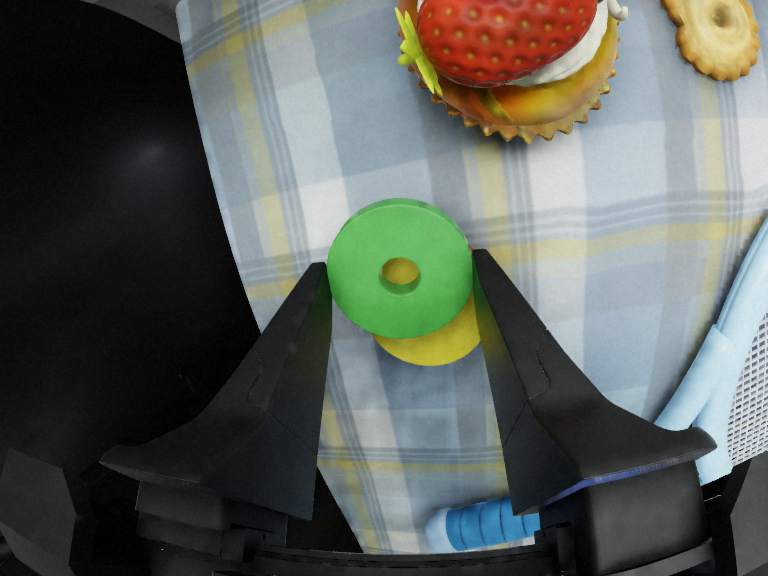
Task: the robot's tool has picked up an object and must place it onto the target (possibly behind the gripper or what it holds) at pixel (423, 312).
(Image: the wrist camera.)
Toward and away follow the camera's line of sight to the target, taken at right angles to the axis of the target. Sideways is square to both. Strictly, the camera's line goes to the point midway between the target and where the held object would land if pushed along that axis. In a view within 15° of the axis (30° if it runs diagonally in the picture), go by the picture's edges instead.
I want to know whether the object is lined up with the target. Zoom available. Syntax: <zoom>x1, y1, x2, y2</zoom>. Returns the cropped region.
<zoom>220, 50, 620, 450</zoom>
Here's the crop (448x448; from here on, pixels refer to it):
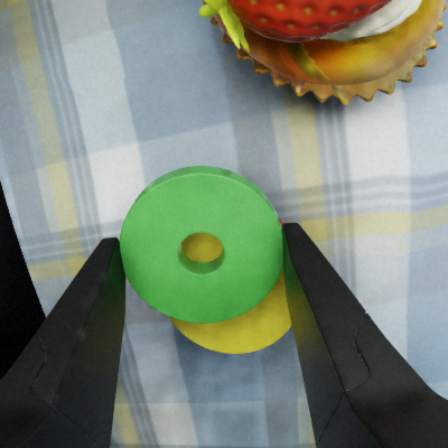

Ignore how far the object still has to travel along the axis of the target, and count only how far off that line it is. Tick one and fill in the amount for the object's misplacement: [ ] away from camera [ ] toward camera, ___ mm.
Toward camera, 13.5 mm

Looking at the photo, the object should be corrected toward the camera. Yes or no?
No

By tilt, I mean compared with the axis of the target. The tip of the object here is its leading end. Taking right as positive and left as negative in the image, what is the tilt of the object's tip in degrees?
-11°
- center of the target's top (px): [228, 293]
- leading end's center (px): [202, 242]
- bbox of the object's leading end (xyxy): [125, 165, 281, 309]
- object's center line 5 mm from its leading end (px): [201, 249]
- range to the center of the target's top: 13.0 cm
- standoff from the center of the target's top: 4.6 mm
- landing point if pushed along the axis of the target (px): [205, 237]
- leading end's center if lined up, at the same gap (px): [225, 300]
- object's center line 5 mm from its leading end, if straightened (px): [198, 248]
